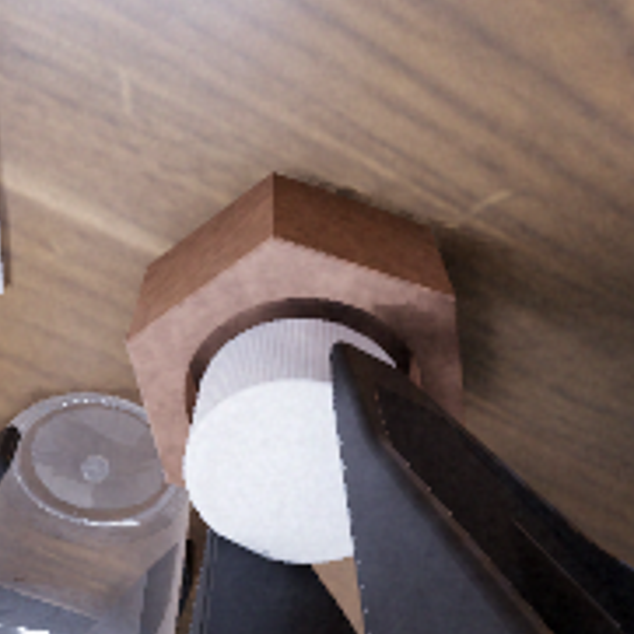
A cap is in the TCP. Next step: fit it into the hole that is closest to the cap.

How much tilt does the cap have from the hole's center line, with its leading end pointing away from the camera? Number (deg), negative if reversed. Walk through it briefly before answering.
If it were straight, the cap would be seen about 40° from end-on
It's seen about 38° from end-on
Its back end leans 40 - 38 = 2° nearer to the camera, so its leading end points further from the camera
Answer: 2

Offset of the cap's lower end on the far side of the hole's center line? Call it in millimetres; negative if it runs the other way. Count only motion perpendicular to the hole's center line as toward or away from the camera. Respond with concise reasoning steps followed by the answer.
Leading end at (303, 407), hole at (302, 397)
Gap along the axis ≈ 2.6 mm
Pushed straight in, it lands at (302, 397)
Its miss has a component of 0.1 px nearer to the camera
Scale that way ≈ 4.42 px/mm
Offset = 0.1 / 4.42 = 0.0 mm
Answer: 0.0

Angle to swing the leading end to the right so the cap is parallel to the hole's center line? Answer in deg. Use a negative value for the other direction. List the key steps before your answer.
Leading end at (303, 407)
10 mm back along its center line: (301, 445)
If it were straight, that would be at (304, 446)
The difference has a component of 3.5 px to the left
At about 6.02 px/mm, that's 3.5 / 6.02 = 0.6 mm
Its back end leans asin(0.6 / 10) = 3° that way, so its leading end points to the right
Answer: -3

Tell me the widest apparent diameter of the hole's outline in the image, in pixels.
237

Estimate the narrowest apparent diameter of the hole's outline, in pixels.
188

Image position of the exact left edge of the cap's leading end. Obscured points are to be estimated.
(199, 407)

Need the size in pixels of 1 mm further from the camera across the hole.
4.4

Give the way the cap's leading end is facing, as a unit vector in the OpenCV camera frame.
[0.06, -0.41, 0.91]

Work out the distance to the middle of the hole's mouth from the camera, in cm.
15.0 cm

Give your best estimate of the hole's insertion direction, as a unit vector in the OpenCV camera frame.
[0.00, -0.44, 0.90]

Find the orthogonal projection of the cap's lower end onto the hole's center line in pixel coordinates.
(302, 407)
